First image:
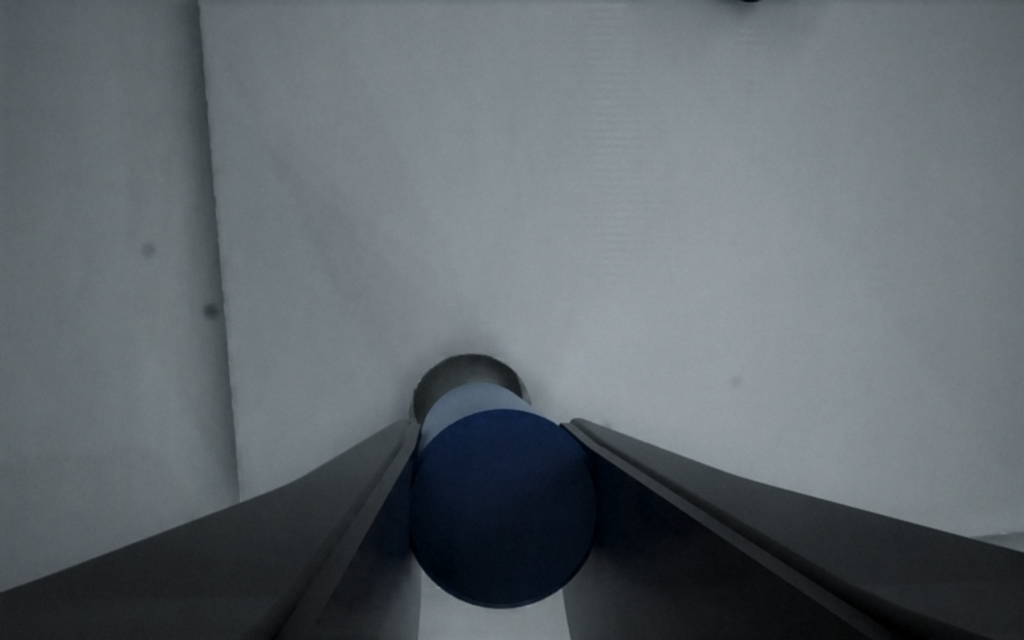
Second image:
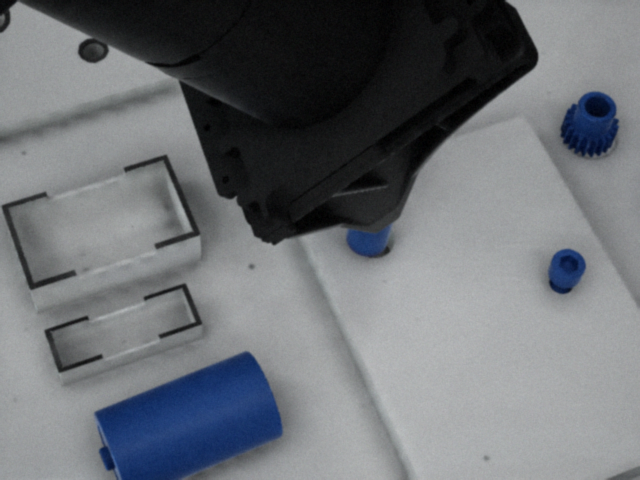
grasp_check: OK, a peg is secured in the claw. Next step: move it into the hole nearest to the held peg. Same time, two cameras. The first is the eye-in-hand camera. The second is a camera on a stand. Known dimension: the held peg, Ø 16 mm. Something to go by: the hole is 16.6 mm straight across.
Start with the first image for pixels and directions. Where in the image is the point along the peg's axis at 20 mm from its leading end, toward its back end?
[486, 460]
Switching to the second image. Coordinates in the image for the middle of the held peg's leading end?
[366, 239]
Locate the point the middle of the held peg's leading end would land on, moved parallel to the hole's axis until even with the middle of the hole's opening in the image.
[366, 243]
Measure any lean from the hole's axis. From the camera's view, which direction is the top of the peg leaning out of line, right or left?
Right
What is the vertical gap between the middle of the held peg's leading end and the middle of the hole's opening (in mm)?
2.9
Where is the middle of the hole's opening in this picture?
[372, 238]
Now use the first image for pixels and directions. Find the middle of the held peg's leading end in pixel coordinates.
[479, 441]
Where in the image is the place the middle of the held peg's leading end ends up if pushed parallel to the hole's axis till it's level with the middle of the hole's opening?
[478, 437]
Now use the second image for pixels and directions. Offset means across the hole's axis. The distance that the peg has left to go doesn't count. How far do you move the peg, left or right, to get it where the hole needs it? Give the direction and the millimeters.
2.3 mm right
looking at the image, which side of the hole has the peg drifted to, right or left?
left
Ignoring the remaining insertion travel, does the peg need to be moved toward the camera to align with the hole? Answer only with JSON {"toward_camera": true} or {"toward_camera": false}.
{"toward_camera": false}
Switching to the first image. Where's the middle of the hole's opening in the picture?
[470, 415]
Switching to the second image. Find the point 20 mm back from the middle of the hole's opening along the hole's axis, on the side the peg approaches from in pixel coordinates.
[377, 211]
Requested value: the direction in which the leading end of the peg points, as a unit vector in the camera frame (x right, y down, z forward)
[-0.10, 0.52, 0.85]
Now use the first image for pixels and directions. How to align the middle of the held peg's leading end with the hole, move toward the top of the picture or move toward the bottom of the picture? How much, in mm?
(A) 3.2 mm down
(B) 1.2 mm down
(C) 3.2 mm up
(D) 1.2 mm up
C
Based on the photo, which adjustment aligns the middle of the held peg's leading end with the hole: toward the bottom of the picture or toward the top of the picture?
Up
